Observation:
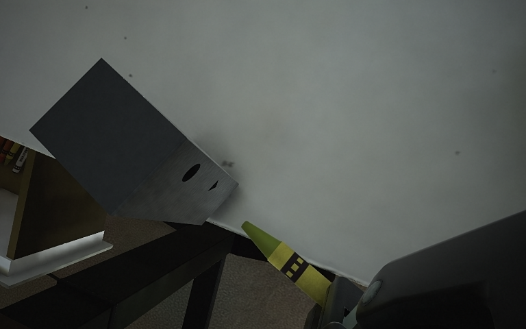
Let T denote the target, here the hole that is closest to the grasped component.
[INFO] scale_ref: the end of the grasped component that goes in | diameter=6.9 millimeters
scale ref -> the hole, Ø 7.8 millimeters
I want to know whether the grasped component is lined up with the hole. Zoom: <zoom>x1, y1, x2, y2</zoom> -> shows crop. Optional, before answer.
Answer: <zoom>120, 130, 310, 320</zoom>
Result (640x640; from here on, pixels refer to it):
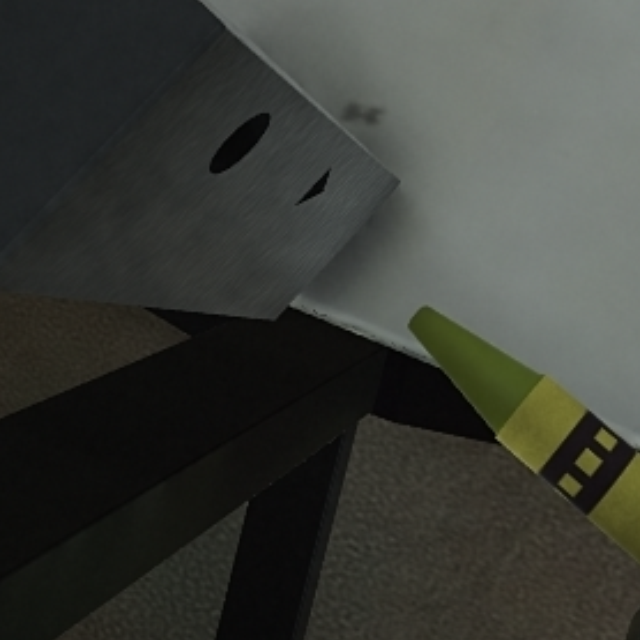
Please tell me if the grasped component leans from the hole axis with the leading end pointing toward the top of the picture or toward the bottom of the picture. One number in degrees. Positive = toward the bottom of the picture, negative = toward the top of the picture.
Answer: 3
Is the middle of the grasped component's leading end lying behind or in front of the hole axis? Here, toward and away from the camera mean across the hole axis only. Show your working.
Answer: Leading end at (415, 315), hole at (240, 143)
Gap along the axis ≈ 22.4 mm
Pushed straight in, it lands at (259, 164)
Its miss has a component of 27.9 px away from the viewer
Scale that way ≈ 2.99 px/mm
Offset = 27.9 / 2.99 = 9.3 mm
Final answer: behind
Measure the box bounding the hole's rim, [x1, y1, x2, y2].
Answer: [209, 112, 270, 174]
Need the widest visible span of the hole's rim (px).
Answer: 84
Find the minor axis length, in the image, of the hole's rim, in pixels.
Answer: 25
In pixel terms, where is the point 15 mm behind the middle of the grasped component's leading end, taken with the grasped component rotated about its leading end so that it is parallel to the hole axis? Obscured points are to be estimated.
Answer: (526, 421)
